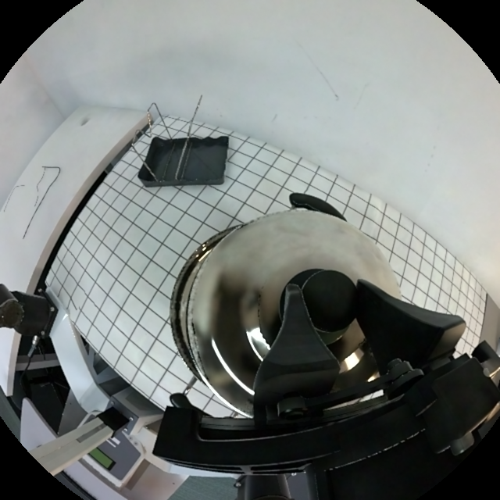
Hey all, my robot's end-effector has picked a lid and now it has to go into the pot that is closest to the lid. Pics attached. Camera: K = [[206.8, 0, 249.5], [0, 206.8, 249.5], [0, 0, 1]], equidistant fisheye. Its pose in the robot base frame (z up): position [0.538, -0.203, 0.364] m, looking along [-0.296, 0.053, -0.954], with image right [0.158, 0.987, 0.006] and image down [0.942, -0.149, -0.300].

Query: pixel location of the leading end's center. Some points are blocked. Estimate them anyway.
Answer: (302, 315)
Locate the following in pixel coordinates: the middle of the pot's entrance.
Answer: (265, 313)
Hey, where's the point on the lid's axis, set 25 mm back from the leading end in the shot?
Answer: (309, 312)
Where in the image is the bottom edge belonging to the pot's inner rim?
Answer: (265, 403)
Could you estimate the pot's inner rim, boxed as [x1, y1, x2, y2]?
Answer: [171, 223, 353, 403]
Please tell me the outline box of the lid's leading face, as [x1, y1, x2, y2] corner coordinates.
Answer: [186, 214, 397, 425]
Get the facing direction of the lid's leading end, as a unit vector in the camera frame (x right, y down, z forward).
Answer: [0.02, 0.39, 0.92]
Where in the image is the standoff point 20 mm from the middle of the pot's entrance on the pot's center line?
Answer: (267, 313)
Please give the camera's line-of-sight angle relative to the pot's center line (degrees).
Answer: 5 degrees
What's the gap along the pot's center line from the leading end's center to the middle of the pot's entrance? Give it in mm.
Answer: Can't tell exactly from nearly end-on: about 42 to 67 mm. A look from the side would settle it.
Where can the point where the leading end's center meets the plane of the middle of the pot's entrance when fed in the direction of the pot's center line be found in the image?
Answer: (292, 314)
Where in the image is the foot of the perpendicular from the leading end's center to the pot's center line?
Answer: (270, 313)
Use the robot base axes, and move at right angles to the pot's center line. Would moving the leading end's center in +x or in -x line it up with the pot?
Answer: -x
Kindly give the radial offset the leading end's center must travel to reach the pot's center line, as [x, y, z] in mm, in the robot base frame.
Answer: [-7.3, -29.2, 0.0]
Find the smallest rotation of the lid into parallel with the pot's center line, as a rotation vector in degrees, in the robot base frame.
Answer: [0, 6, 0]
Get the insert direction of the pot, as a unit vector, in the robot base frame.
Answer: [0.00, 0.00, -1.00]
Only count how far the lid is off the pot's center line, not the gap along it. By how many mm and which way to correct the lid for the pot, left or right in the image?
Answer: 30 mm left
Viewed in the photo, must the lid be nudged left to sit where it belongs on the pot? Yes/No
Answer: Yes
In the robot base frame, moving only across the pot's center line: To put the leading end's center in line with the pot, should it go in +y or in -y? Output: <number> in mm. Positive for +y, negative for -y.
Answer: -29
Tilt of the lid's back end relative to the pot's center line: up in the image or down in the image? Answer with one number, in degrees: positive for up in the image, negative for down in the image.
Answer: 6
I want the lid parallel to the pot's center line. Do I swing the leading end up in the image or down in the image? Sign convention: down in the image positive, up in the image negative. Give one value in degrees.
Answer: -6
